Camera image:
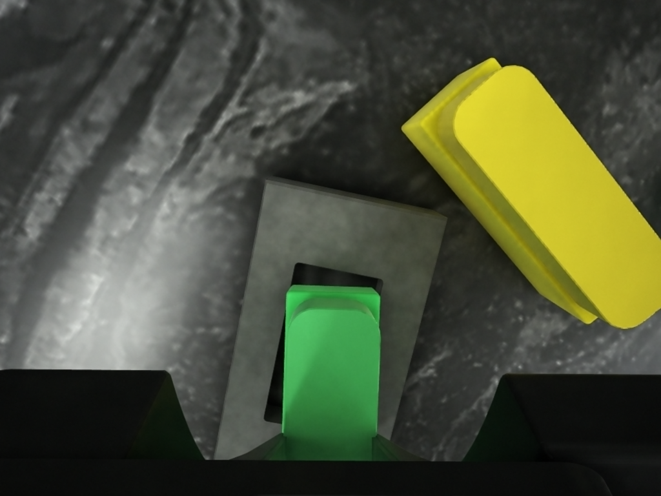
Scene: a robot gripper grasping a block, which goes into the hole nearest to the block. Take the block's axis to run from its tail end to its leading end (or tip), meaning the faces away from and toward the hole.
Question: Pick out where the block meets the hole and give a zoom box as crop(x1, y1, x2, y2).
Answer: crop(160, 136, 520, 496)
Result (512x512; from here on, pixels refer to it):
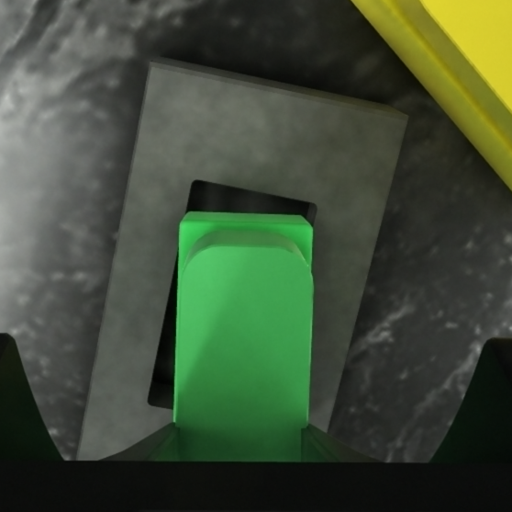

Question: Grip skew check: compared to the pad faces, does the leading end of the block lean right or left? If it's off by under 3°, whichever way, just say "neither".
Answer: neither

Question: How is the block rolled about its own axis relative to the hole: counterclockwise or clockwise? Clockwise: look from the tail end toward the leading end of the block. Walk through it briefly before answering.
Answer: Across its leading end, its midline runs from (181, 330) to (299, 334)
Matched to the hole, that would run from (182, 320) to (298, 344)
So it's rolled about 10° counterclockwise
Answer: Counterclockwise

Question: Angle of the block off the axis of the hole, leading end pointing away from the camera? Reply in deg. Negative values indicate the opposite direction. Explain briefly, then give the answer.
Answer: Leading end at (240, 332)
30 mm back along its center line: (242, 372)
If it were straight, that would be at (244, 391)
The difference has a component of 18.4 px toward the camera
At about 4.16 px/mm, that's 18.4 / 4.16 = 4.4 mm
Its tail end leans asin(4.4 / 30) = 8° that way, so its leading end points away from the camera
Answer: 8

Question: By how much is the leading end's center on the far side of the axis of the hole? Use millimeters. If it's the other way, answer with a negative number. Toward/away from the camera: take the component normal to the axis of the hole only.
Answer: 4.6

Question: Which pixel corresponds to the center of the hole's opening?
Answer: (230, 307)

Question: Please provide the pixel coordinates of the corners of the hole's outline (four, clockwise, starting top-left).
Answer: (192, 178), (318, 203), (265, 426), (146, 404)

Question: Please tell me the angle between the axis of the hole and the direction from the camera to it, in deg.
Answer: 23°

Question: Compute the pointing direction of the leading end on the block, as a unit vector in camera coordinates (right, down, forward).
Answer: [-0.02, -0.05, 1.00]

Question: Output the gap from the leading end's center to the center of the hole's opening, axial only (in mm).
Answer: 6.1 mm

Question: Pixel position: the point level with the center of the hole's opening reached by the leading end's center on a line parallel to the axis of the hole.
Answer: (240, 322)

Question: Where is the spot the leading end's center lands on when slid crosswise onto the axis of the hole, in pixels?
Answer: (230, 316)
